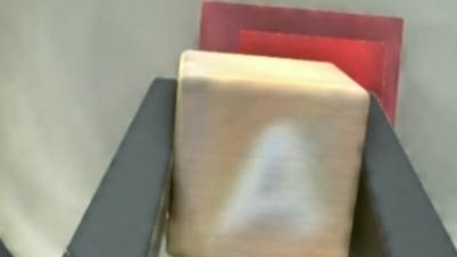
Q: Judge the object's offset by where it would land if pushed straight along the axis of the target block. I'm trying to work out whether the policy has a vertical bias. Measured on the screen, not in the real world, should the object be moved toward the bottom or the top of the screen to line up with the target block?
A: Top
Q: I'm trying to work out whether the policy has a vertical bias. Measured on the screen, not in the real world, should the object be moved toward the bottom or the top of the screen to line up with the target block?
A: Top
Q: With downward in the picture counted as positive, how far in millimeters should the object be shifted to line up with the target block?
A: -4 mm
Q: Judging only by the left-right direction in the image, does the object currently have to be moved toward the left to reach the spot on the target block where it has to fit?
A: No
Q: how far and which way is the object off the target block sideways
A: 11 mm left
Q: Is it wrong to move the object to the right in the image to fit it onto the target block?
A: No
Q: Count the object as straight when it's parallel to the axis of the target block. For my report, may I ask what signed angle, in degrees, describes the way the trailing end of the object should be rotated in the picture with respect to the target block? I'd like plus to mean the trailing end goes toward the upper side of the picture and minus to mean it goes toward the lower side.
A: +12°
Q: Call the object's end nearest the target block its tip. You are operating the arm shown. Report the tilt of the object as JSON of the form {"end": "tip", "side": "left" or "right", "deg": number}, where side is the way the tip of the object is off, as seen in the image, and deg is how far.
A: {"end": "tip", "side": "left", "deg": 4}
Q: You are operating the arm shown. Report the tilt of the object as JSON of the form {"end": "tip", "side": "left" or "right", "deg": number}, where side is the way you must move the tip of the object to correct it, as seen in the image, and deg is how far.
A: {"end": "tip", "side": "right", "deg": 4}
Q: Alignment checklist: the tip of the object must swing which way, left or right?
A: right
